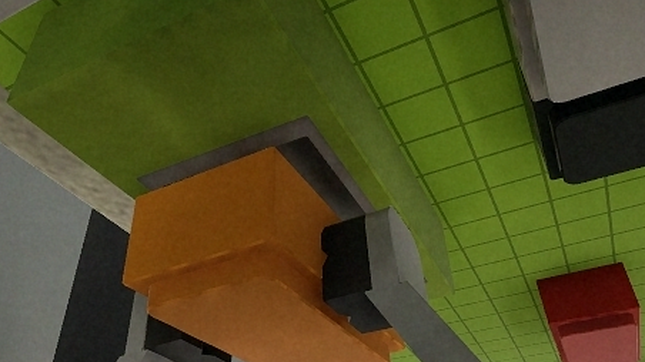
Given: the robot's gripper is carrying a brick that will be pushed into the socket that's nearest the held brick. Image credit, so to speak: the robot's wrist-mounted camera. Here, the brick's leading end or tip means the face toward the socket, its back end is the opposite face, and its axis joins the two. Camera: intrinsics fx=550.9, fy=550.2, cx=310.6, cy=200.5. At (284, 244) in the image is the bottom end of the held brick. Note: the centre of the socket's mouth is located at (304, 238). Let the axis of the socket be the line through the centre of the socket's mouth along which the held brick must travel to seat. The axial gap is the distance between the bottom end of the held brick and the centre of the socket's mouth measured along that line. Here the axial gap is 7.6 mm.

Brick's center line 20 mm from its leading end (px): (285, 326)
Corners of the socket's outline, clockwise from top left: (160, 187), (306, 135), (414, 277), (302, 303)
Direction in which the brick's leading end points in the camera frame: [-0.04, -0.83, 0.56]
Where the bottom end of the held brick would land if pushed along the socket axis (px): (284, 216)
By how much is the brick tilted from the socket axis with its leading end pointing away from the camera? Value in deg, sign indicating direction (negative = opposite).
-1
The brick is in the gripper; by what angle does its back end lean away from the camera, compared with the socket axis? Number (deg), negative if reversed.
1
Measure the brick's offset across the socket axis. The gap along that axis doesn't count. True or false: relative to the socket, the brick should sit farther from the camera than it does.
True
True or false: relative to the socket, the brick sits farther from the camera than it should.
False
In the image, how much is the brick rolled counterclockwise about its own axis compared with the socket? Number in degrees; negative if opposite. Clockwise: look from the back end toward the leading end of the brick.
1
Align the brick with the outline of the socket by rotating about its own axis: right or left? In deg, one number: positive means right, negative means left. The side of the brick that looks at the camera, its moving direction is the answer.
1
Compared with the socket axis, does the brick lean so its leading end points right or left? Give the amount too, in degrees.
Left, 1 degree
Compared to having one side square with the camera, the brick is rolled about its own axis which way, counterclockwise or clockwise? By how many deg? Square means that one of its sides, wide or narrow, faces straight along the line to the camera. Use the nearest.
Counterclockwise, 29 degrees
